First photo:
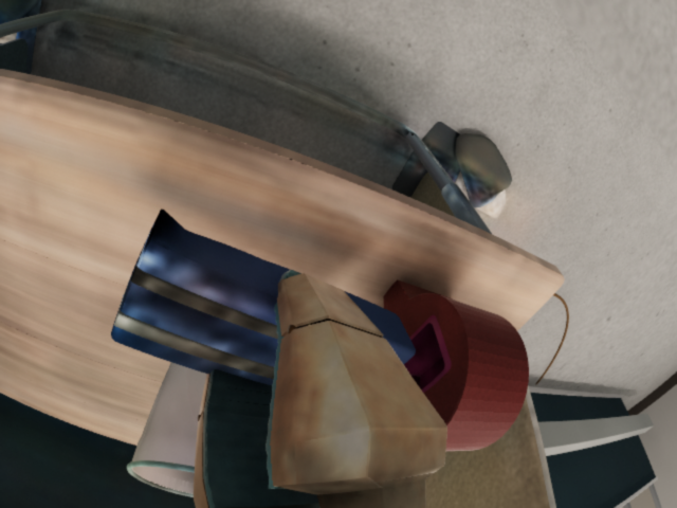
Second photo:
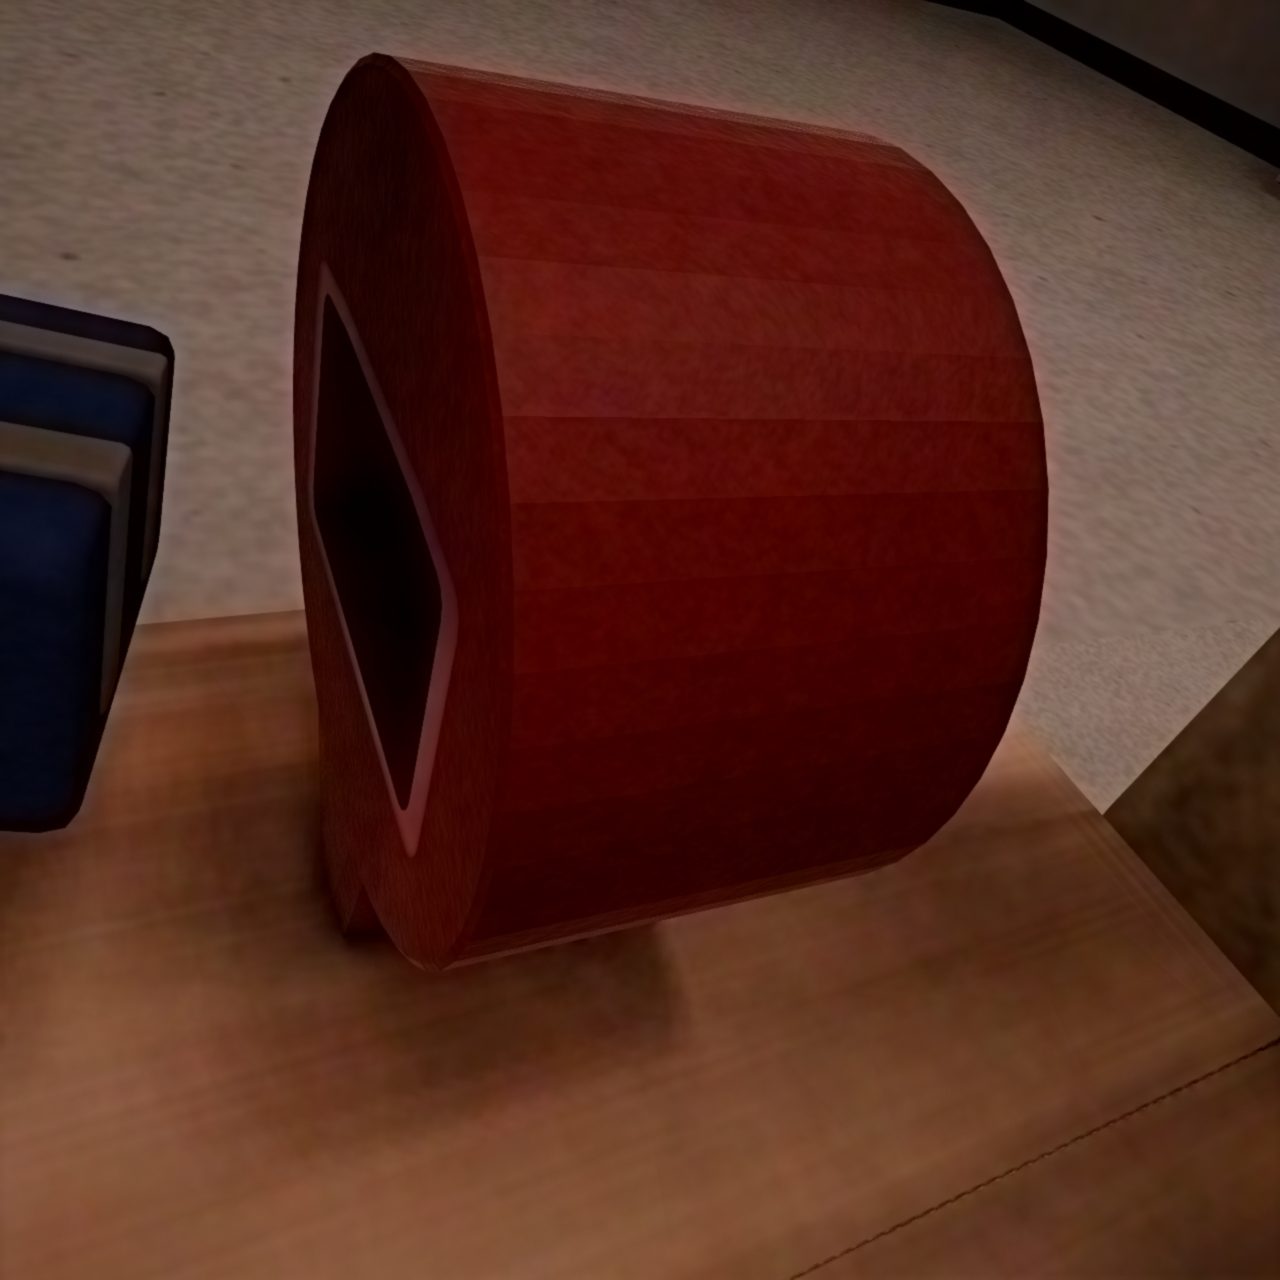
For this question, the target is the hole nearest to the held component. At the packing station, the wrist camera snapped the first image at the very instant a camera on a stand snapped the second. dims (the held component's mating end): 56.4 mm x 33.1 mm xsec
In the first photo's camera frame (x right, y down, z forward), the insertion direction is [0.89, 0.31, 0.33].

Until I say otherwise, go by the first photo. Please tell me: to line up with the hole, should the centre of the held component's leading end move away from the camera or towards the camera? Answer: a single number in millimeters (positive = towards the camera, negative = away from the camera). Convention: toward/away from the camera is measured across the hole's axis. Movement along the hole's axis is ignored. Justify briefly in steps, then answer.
The first photo: leading end at (376, 363), hole at (409, 370)
The second photo: leading end at (137, 549), hole at (363, 535)
Let g be the gap along the axis, d the offset away from the first photo's camera, and s the offset downward in the first photo
s ≈ -0.2 mm
In the first photo it looks 19.5 mm out along the axis: 0.81 g + 0.59 d = 19.5
In the second photo it looks 0.5 mm across the axis (down is positive): 0.97 d - 0.23 s = 0.5
Solving: g = 23.7 mm, d = 0.5 mm
Answer: 0.5

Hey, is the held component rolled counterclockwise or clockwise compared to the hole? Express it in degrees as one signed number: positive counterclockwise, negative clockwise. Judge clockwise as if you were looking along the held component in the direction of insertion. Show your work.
Across its leading end, its midline runs from (346, 389) to (408, 333)
Matched to the hole, that would run from (345, 383) to (411, 339)
So it's rolled about 9° counterclockwise
Answer: 9

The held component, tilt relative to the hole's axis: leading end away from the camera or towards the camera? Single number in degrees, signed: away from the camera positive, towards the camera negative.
13

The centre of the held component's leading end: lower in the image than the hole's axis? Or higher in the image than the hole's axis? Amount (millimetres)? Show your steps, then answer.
Leading end at (376, 363), hole at (409, 370)
Gap along the axis ≈ 23.8 mm
Pushed straight in, it lands at (408, 369)
Its miss has a component of 0.4 px up in the image
Scale that way ≈ 1.61 px/mm
Offset = 0.4 / 1.61 = 0.2 mm
Answer: higher, 0.2 mm
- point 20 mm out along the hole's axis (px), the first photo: (381, 365)
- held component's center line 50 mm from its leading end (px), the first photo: (305, 341)
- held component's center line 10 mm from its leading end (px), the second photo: (31, 533)
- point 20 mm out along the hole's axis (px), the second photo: (176, 543)
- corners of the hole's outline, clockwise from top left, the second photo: (325, 276), (446, 586), (405, 826), (312, 504)
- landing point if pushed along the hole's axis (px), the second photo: (363, 540)
